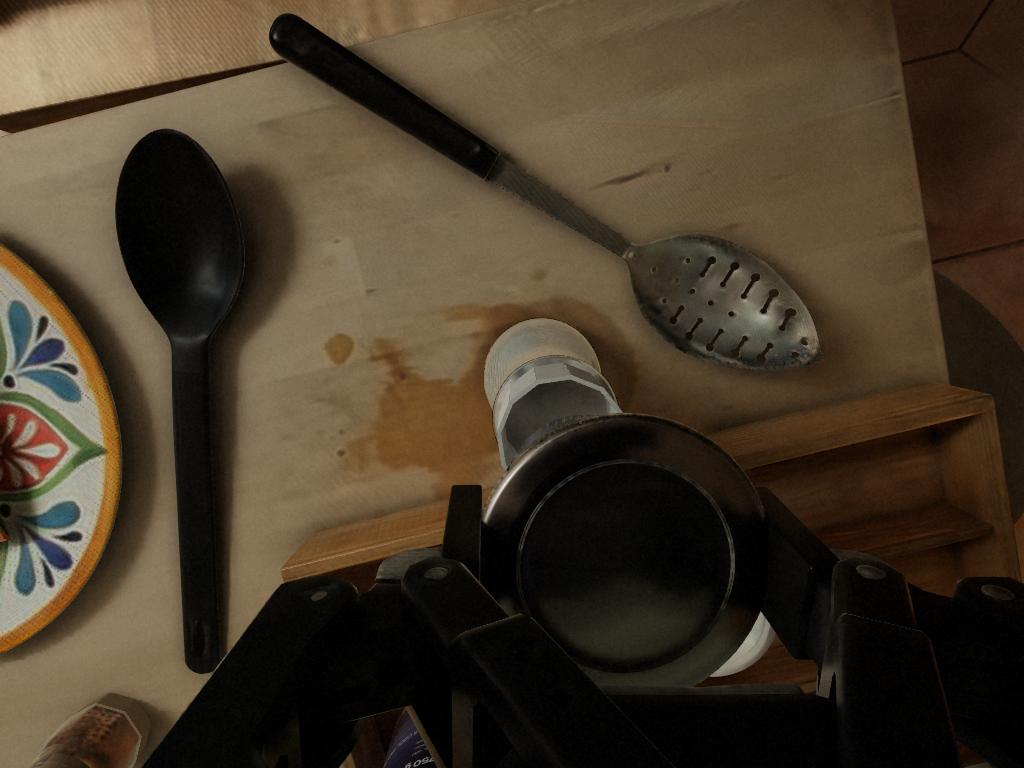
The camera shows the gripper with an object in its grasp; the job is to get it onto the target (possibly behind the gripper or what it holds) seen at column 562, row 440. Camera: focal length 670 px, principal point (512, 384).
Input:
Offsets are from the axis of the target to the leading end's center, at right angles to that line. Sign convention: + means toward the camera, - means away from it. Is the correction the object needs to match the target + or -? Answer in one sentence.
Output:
The correction is +.
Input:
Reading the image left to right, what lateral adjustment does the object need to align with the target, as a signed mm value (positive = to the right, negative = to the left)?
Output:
-1.1 mm
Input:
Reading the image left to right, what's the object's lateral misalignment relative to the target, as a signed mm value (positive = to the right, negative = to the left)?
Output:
+1.1 mm
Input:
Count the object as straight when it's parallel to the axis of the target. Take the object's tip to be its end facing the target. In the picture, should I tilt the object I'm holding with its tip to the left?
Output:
No
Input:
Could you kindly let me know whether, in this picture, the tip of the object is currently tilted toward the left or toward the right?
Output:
The tip is tilted toward the left.
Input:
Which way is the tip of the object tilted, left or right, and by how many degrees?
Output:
Left, 3 degrees
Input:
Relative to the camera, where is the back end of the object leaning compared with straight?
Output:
Toward the camera
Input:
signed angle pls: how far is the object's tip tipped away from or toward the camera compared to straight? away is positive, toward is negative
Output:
+2°
